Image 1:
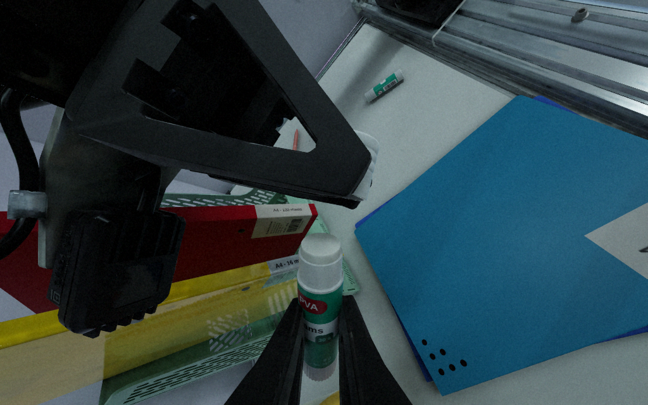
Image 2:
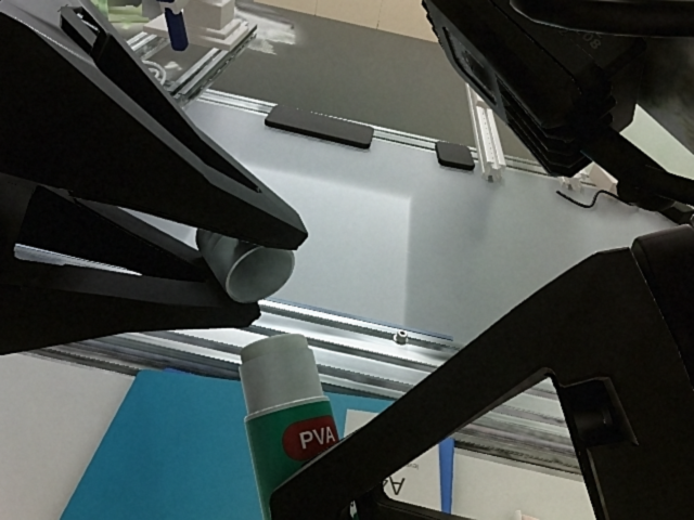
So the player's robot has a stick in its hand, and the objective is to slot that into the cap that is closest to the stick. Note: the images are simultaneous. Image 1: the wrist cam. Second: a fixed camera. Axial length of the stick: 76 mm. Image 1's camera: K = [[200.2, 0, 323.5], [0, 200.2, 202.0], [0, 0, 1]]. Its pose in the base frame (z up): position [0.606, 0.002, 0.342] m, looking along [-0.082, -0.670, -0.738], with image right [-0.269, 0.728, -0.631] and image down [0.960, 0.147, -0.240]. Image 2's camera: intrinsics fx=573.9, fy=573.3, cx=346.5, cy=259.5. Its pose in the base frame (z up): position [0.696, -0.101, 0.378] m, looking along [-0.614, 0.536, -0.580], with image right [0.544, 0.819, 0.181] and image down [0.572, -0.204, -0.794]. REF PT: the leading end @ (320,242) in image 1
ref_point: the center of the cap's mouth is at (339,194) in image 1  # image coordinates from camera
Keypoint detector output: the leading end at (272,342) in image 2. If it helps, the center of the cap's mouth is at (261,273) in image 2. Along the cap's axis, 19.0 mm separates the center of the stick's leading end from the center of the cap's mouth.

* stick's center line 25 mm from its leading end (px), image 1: (320,290)
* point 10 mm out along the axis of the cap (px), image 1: (332,221)
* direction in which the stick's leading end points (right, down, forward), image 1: [0.02, -0.92, -0.40]
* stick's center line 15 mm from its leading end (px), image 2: (286,406)
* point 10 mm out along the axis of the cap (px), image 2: (279,299)
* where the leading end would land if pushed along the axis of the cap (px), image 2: (237,290)
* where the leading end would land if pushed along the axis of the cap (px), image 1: (332,194)

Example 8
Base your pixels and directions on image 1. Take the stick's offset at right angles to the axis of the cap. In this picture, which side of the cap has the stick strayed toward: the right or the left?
It has strayed toward the left.

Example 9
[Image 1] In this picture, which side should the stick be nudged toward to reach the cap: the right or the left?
It should be nudged toward the right.

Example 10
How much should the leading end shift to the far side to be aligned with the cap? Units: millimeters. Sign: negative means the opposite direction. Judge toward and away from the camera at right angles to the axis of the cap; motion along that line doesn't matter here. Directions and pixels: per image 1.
-7

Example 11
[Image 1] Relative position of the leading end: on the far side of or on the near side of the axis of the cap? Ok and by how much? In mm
7 mm to the far side

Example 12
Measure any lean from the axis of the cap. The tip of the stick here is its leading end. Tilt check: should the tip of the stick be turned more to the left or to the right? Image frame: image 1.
right

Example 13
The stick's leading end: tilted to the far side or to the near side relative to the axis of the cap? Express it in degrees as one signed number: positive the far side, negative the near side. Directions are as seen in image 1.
-28

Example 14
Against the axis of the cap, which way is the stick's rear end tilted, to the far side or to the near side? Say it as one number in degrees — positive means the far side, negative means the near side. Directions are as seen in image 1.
+28
